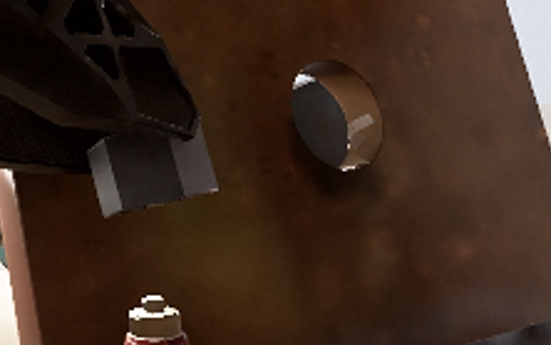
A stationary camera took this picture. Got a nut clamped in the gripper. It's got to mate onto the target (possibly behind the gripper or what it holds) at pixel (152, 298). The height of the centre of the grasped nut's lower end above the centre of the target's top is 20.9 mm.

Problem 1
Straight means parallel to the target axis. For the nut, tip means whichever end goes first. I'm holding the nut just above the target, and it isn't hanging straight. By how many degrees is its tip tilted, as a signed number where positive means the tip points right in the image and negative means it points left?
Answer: 10°

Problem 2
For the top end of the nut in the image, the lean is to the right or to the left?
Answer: left
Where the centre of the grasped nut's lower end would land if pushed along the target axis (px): (167, 299)
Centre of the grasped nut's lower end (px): (159, 204)

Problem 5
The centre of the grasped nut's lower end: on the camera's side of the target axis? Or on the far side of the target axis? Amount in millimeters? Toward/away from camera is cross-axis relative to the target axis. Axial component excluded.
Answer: Unclear from this view: somewhere between 6.0 mm to the camera's side and 5.0 mm to the far side. I'd look again from closer, or from another side.

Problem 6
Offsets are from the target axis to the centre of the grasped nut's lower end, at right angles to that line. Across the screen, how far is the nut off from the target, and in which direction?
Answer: 3.2 mm to the right

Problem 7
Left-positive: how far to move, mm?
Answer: 3.2 mm
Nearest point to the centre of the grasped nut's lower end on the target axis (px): (144, 205)

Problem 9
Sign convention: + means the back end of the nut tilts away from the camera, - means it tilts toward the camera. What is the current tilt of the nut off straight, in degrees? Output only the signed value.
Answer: +5

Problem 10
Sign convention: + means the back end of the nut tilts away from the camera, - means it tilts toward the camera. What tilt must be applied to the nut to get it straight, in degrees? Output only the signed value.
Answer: -5
